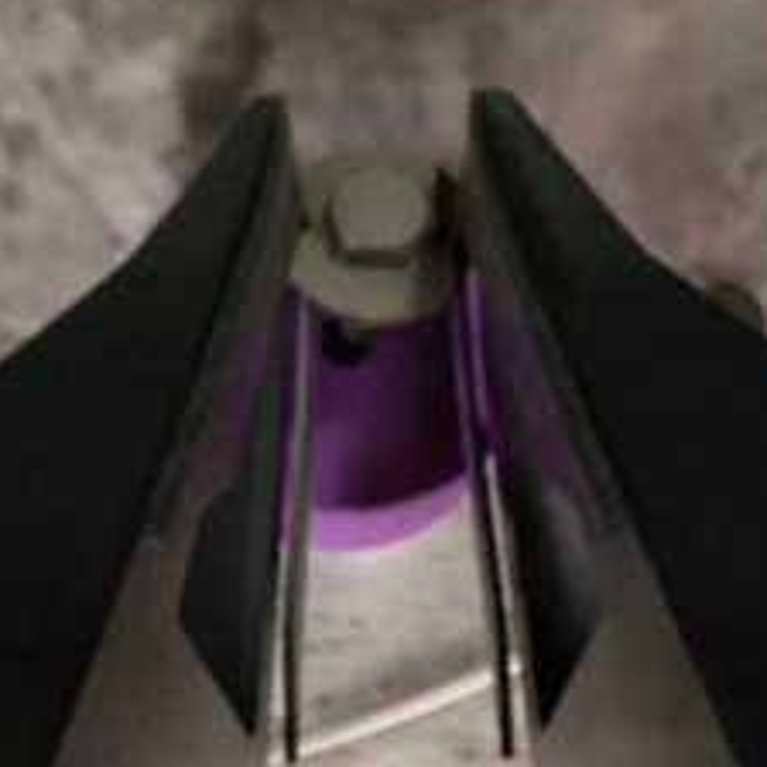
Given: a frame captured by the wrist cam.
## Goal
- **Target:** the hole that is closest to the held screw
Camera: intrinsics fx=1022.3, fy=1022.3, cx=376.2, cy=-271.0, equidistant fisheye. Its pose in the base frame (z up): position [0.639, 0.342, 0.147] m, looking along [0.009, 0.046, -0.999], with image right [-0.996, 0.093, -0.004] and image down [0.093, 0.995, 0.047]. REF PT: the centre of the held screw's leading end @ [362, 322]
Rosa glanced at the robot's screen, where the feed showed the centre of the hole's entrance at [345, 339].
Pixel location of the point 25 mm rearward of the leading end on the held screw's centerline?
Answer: [378, 216]
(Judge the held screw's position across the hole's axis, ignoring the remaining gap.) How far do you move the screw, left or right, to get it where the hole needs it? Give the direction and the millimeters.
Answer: 2 mm left
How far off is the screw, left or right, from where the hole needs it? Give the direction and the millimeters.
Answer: 2 mm right
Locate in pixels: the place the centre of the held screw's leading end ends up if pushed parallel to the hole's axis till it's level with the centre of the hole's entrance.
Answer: [361, 327]
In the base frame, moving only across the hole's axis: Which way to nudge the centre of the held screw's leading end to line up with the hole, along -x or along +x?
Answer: +x
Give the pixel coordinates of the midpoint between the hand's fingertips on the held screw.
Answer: [374, 147]
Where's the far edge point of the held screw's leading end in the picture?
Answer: [365, 299]
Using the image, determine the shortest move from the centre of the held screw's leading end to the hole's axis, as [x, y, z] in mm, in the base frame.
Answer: [1.8, 0.5, 1.4]
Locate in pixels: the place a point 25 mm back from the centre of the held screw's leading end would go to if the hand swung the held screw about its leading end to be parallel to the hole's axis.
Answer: [377, 220]
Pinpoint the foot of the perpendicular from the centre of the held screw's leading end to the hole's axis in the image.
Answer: [346, 333]
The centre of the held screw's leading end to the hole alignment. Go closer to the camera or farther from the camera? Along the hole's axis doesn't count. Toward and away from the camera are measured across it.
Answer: Closer
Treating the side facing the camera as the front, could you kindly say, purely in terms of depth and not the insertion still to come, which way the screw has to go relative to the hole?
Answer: Toward the front
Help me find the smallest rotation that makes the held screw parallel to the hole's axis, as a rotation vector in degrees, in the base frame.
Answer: [-1, 0, 0]
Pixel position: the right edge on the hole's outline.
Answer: [375, 342]
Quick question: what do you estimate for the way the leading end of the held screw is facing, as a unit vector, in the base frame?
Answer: [0.15, 0.85, -0.50]
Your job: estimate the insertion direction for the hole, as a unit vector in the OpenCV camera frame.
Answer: [-0.07, 0.83, 0.56]
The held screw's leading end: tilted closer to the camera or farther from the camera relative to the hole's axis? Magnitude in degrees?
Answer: Closer, 1 degree
